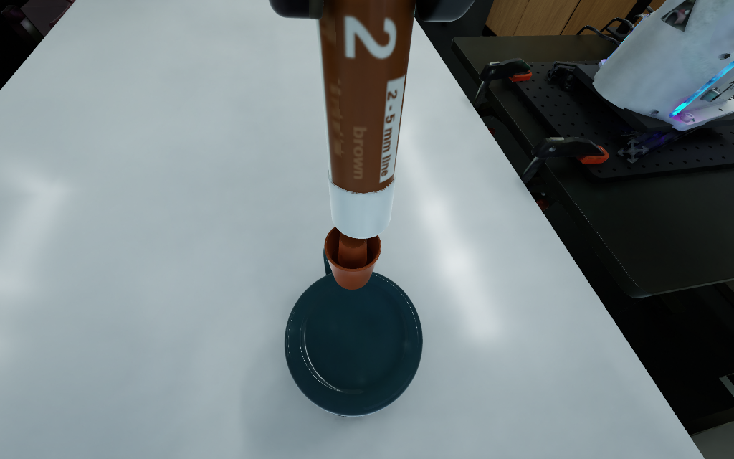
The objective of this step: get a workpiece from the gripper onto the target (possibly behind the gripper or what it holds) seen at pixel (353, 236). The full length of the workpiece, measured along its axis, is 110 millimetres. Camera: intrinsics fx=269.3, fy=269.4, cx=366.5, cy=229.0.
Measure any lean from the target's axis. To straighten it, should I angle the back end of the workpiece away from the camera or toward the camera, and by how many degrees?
Toward the camera, 11 degrees

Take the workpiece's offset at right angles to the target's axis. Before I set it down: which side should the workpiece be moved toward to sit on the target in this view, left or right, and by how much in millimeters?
Left, 2.2 millimeters

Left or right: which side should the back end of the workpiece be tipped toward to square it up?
Right

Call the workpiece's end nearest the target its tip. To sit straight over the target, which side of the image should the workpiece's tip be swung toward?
Left

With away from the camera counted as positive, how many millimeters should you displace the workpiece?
-3.7 mm

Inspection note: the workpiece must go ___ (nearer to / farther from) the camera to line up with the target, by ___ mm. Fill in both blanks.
Nearer to, 3.7 mm

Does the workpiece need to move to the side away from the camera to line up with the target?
No
